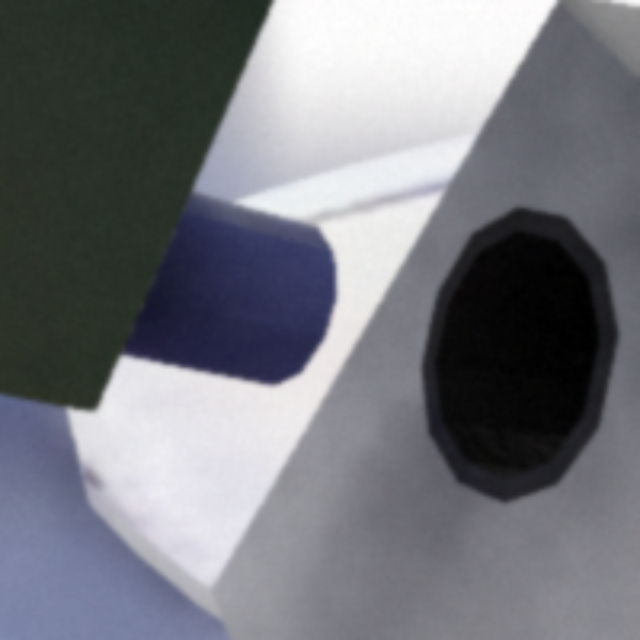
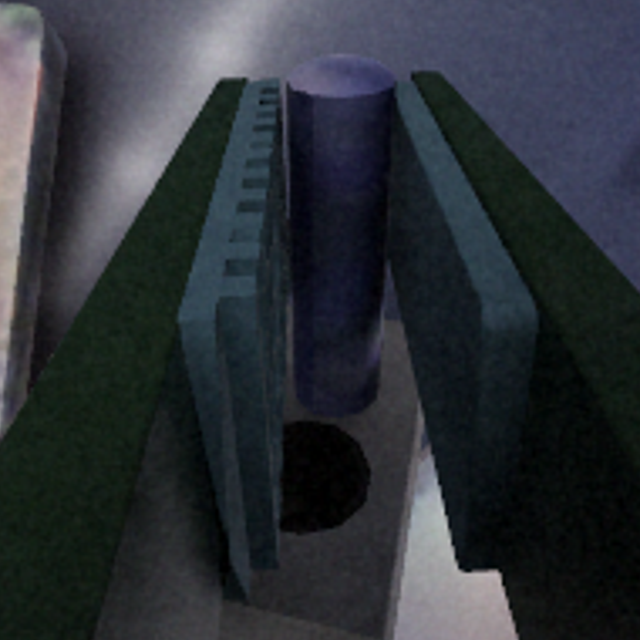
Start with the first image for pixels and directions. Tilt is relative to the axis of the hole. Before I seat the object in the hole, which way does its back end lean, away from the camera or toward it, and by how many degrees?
Toward the camera, by 3 degrees.
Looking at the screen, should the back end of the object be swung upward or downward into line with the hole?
downward
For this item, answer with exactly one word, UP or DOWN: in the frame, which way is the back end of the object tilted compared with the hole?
UP
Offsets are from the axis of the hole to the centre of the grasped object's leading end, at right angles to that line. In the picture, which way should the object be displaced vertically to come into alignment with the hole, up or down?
Down
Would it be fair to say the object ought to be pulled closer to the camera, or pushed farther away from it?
pulled
